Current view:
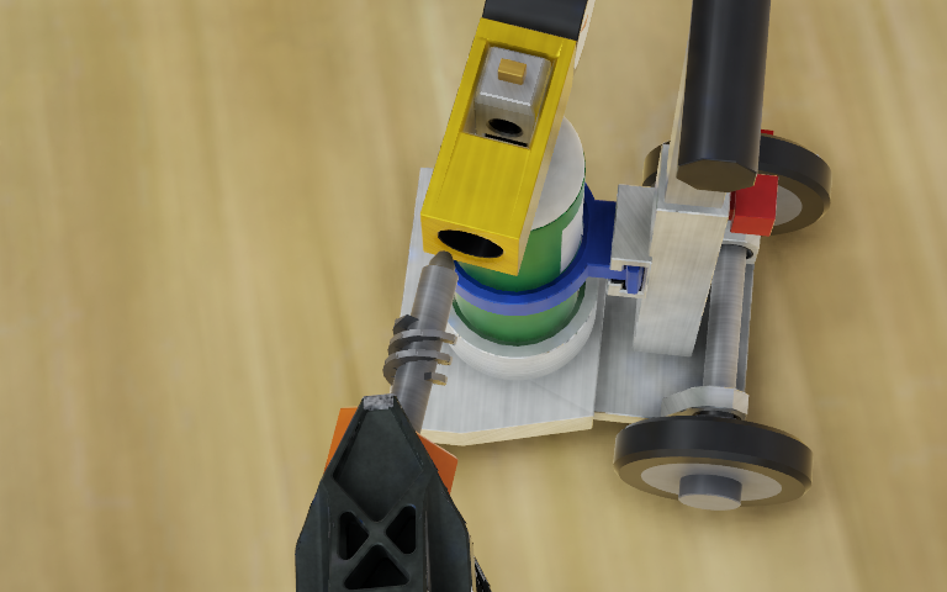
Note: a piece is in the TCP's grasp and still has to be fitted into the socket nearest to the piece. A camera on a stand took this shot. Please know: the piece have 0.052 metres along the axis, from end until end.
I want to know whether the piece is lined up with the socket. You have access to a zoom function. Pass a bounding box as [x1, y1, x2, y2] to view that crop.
[310, 150, 560, 400]
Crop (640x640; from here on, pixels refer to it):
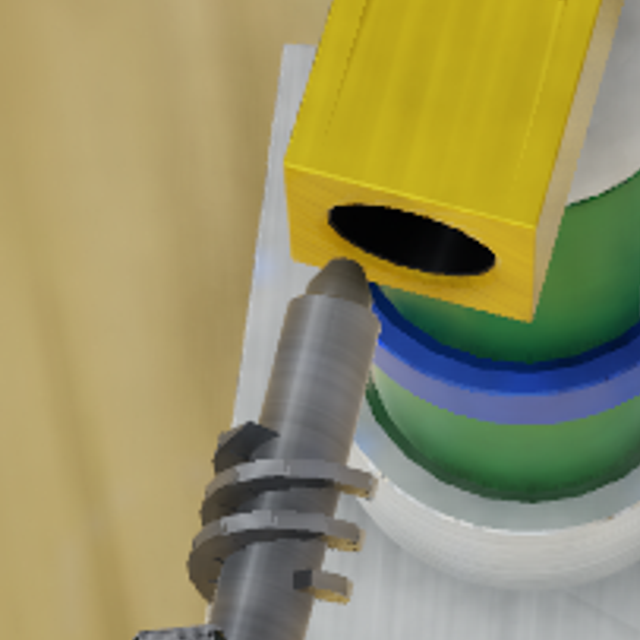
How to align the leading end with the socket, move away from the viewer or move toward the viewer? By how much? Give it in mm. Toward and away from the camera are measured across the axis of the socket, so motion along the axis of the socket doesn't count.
0.9 mm away
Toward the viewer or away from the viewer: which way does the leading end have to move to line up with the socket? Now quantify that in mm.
0.9 mm away
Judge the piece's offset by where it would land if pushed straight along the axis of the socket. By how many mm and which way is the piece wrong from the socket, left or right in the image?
4.0 mm left
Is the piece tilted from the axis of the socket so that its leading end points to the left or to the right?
Left
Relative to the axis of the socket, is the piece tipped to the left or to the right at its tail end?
Right
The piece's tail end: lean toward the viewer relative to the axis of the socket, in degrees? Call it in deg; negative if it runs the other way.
4
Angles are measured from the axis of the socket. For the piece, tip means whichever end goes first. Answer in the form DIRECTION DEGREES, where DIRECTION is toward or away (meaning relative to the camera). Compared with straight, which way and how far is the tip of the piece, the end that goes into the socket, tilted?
away 4
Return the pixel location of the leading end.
(347, 263)
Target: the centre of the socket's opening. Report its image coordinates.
(410, 244)
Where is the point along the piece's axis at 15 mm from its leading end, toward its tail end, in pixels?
(301, 450)
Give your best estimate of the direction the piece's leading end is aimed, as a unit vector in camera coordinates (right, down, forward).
[0.22, -0.90, 0.37]
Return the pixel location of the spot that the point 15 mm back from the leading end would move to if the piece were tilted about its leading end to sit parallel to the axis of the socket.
(289, 452)
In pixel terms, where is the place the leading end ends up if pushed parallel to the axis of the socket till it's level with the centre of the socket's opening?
(358, 224)
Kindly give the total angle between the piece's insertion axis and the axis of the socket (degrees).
5
